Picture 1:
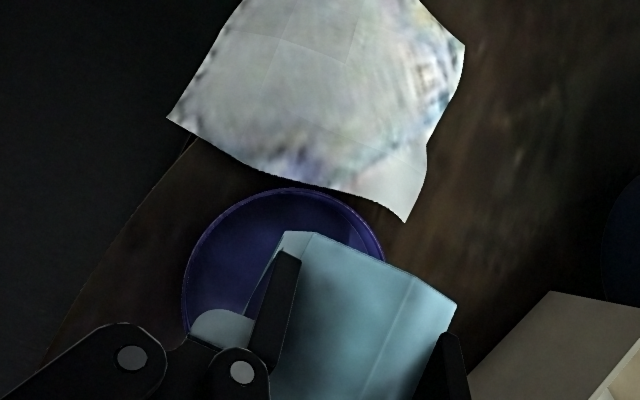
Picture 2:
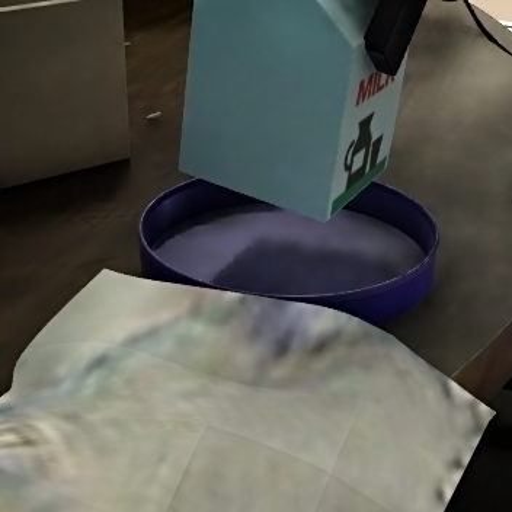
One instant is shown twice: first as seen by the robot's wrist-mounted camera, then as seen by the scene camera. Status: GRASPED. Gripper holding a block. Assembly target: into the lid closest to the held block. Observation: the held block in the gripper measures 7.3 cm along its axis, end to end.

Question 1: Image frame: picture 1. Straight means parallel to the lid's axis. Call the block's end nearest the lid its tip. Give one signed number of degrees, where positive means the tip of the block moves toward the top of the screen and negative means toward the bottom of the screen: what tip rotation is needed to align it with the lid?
2

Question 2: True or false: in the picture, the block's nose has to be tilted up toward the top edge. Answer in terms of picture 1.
True

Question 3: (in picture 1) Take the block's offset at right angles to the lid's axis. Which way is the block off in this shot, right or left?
It's off to the right.

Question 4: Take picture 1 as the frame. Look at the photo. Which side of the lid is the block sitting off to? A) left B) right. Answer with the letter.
B

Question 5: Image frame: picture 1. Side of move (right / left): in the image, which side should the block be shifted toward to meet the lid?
Left

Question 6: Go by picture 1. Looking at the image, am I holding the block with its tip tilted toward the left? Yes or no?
No

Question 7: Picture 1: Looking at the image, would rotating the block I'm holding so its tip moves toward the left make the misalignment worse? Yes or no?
No

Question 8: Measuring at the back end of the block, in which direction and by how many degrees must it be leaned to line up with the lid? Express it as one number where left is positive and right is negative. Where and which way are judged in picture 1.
-8°

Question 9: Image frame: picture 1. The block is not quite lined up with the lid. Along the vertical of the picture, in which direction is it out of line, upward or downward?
Downward

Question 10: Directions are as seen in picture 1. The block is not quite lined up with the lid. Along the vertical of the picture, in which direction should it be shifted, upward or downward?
Upward
